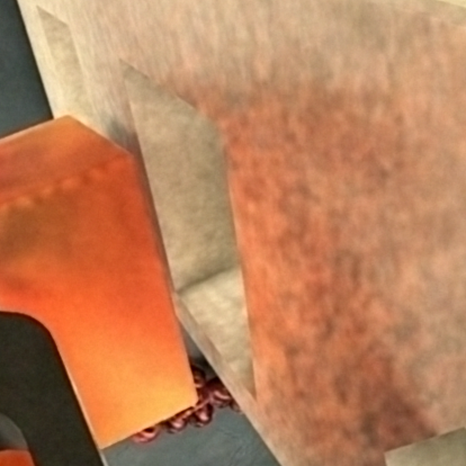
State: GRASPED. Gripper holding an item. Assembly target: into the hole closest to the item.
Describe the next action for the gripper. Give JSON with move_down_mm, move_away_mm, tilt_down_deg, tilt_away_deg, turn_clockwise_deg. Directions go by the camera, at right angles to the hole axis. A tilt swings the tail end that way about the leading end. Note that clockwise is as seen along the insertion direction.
{"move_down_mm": 0.1, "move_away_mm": -15.0, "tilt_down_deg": -2, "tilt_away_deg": 5, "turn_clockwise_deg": 7}
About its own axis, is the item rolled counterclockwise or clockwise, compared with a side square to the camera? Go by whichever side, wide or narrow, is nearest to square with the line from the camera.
clockwise
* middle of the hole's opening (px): (191, 233)
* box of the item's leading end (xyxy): [69, 112, 203, 401]
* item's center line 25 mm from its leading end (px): (26, 304)
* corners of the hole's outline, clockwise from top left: (117, 56), (218, 124), (257, 404), (175, 292)
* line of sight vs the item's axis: 76°
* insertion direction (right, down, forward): [0.92, -0.36, 0.16]
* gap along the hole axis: 8.8 mm
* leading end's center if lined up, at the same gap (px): (148, 251)
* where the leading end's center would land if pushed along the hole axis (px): (173, 240)
